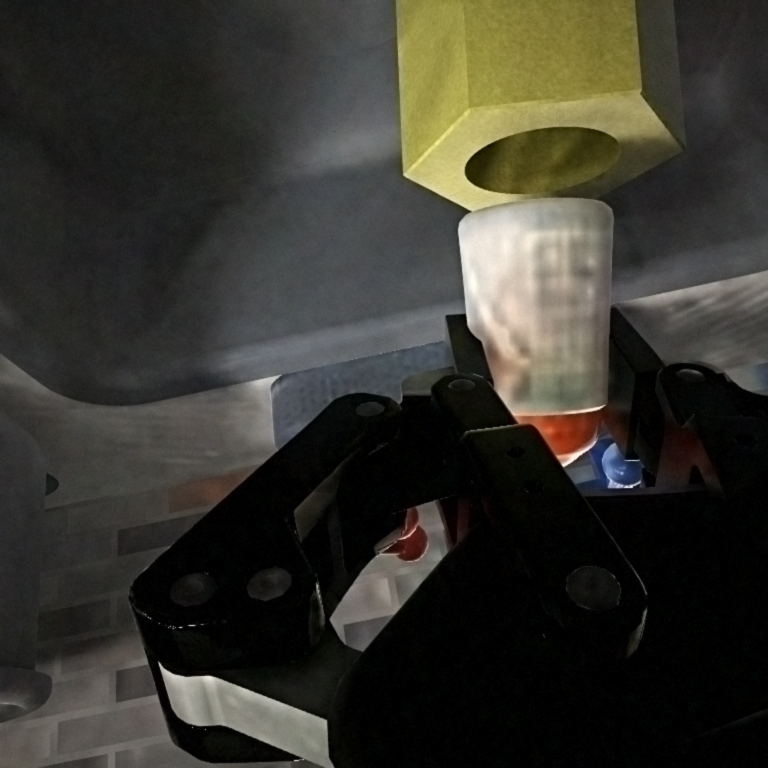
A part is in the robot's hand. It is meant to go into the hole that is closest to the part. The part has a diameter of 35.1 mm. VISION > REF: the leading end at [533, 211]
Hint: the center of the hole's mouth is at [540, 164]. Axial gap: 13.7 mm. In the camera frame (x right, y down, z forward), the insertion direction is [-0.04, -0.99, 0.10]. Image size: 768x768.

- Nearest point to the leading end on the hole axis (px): [544, 218]
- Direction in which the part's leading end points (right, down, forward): [-0.05, -1.00, -0.07]
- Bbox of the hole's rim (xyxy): [464, 126, 620, 194]
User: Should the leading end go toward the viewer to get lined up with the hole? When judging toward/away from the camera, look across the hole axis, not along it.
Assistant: No
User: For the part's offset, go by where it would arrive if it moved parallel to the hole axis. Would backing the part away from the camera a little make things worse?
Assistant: No
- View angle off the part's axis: 80°
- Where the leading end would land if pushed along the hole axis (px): [529, 155]
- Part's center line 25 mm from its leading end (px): [536, 319]
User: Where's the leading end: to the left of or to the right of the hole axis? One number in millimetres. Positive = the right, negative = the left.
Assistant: -2.4
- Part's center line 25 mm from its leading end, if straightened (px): [540, 317]
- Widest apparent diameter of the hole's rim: 158 px
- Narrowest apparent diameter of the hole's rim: 63 px
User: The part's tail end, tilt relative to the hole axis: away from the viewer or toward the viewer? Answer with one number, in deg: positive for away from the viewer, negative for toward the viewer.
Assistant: 10
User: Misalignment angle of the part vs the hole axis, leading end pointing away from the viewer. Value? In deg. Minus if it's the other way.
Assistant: -10
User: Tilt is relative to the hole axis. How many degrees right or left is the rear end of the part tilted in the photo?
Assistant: 2° left.
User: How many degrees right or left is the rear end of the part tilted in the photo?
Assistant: 2° left.
